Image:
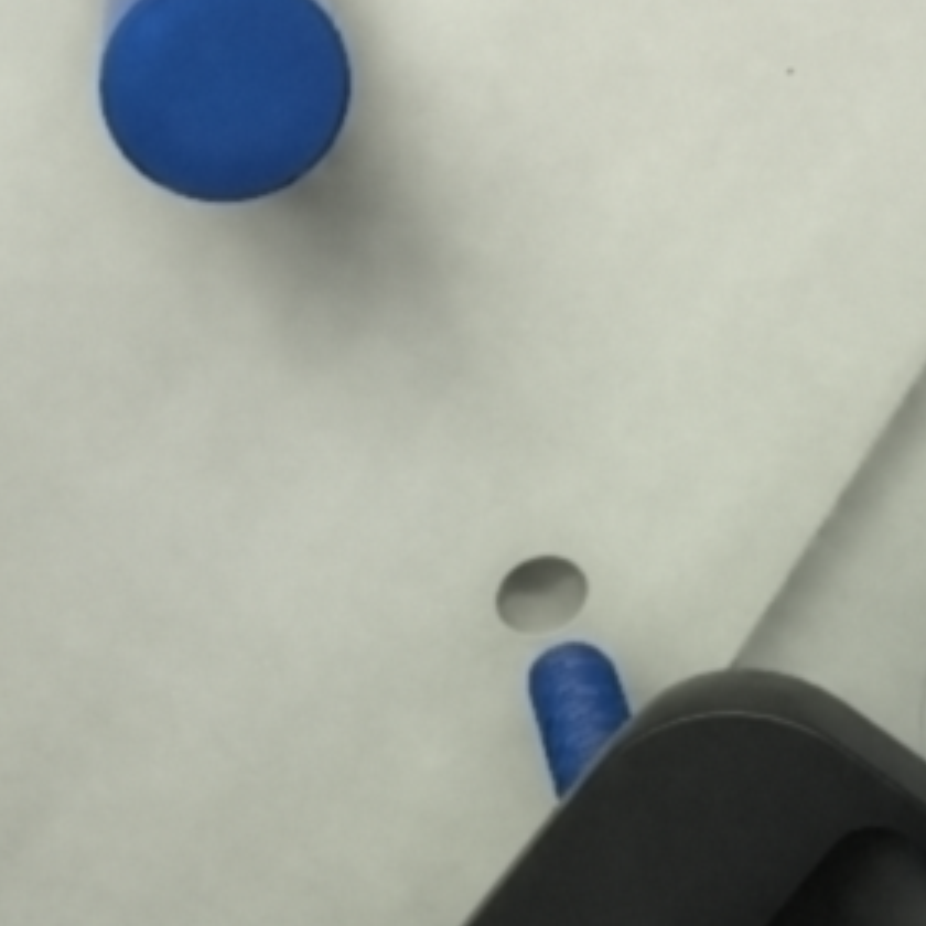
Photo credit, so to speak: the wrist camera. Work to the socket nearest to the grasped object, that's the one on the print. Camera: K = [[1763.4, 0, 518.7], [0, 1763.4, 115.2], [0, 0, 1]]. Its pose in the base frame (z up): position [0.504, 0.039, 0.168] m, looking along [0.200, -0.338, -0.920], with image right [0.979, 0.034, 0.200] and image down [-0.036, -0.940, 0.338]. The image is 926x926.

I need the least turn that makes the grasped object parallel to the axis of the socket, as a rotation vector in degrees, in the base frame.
[1, 1, 0]
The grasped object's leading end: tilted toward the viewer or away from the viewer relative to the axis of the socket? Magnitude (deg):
away, 1 deg
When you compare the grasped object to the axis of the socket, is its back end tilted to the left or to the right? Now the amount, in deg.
left, 1 deg
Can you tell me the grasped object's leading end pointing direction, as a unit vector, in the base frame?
[0.02, -0.02, -1.00]
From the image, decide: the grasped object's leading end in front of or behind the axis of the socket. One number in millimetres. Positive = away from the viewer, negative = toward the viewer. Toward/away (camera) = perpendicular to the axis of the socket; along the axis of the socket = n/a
0.5
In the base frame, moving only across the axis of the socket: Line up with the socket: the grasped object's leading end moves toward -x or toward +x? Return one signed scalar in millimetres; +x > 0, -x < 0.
-0.1
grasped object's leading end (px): [571, 677]
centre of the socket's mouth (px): [542, 597]
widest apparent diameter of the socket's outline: 91 px
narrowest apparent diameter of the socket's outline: 75 px
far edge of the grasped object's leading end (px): [583, 712]
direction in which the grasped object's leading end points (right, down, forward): [-0.18, -0.32, 0.93]
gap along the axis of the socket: 12.0 mm
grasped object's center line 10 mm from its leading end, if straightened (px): [597, 750]
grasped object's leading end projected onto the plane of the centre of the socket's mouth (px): [543, 601]
